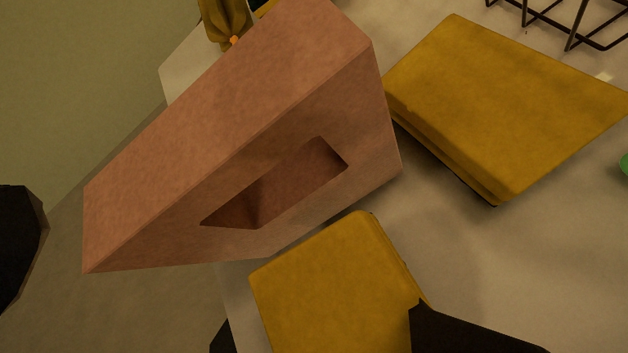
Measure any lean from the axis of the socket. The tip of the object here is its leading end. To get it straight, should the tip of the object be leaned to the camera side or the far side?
Lean it 4° to the far side.
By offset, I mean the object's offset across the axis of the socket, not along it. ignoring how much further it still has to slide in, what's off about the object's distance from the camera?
it's too far
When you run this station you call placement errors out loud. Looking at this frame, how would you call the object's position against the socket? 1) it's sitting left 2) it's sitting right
2
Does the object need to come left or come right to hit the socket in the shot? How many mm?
Left, 5.3 mm
